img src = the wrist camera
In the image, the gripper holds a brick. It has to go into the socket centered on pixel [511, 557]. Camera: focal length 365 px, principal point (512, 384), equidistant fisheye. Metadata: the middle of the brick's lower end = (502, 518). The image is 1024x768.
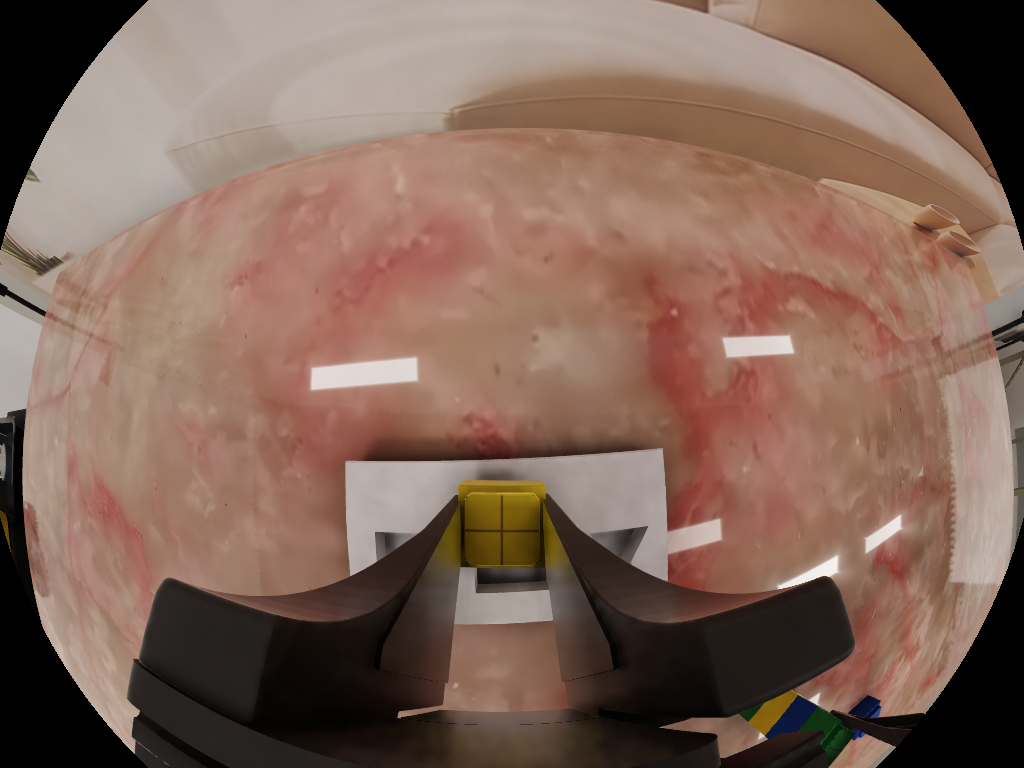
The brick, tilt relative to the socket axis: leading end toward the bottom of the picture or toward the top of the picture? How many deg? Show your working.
Leading end at (502, 518)
20 mm back along its center line: (501, 528)
If it were straight, that would be at (502, 524)
The difference has a component of 3.8 px toward the bottom of the picture
At about 2.68 px/mm, that's 3.8 / 2.68 = 1.4 mm
Its back end leans asin(1.4 / 20) = 4° that way, so its leading end points toward the top of the picture
Final answer: 4° up
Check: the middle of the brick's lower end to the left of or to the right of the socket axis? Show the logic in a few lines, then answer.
Leading end at (502, 518), socket at (511, 557)
Gap along the axis ≈ 8.7 mm
Pushed straight in, it lands at (502, 515)
Its miss has a component of 9.2 px to the left
Scale that way ≈ 2.28 px/mm
Offset = 9.2 / 2.28 = 4.0 mm
Final answer: left
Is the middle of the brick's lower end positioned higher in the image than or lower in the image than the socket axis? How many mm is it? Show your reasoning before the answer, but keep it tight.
Leading end at (502, 518), socket at (511, 557)
Gap along the axis ≈ 8.7 mm
Pushed straight in, it lands at (502, 515)
Its miss has a component of 42.0 px toward the top of the picture
Scale that way ≈ 2.18 px/mm
Offset = 42.0 / 2.18 = 19.3 mm
Final answer: 19.3 mm higher
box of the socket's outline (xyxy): [471, 519, 550, 593]
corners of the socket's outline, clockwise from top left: (471, 522), (547, 519), (550, 589), (475, 593)
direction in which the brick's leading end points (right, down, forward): [-0.02, 0.17, 0.99]
